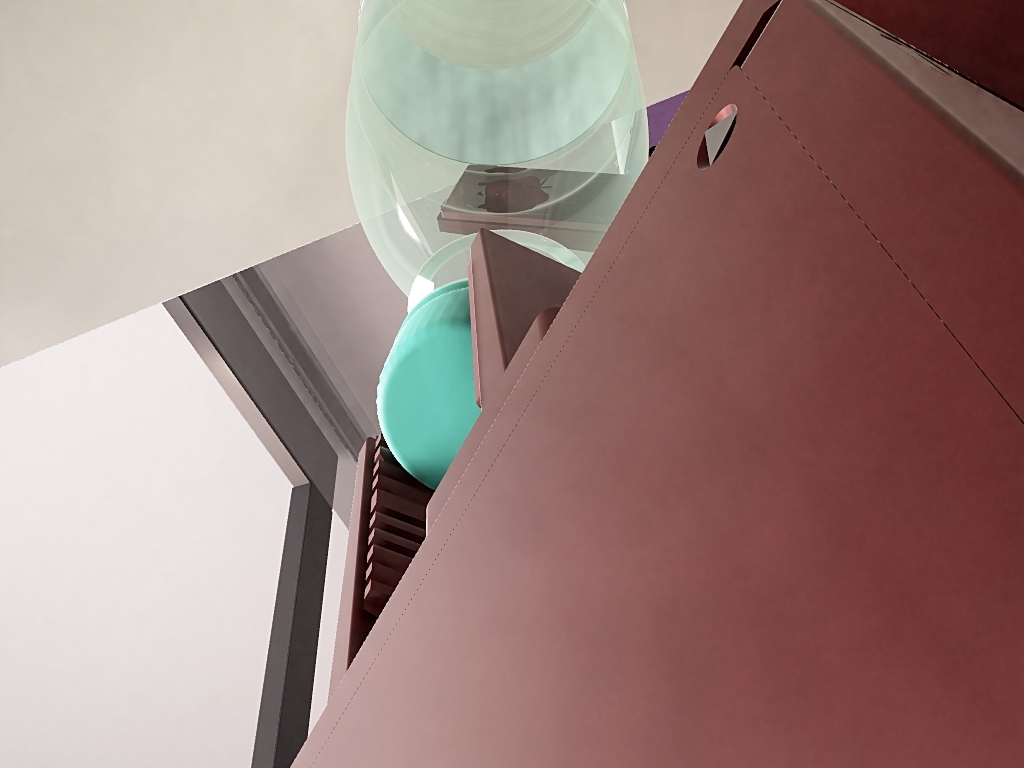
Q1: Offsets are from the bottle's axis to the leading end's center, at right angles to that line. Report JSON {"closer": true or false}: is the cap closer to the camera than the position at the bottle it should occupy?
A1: {"closer": true}
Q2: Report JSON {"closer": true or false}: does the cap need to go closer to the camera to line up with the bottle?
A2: {"closer": false}
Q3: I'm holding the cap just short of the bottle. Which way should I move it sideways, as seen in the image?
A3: Right.
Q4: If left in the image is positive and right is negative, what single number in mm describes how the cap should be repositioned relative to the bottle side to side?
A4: -2.2 mm
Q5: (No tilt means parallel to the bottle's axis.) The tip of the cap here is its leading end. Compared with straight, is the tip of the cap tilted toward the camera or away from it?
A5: The tip is tilted 17° away from the camera.
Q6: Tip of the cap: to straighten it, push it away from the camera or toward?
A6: Toward
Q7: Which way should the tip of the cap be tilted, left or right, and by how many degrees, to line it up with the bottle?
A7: Left, 8 degrees
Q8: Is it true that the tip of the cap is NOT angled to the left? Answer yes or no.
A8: yes
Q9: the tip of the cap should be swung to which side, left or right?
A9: left
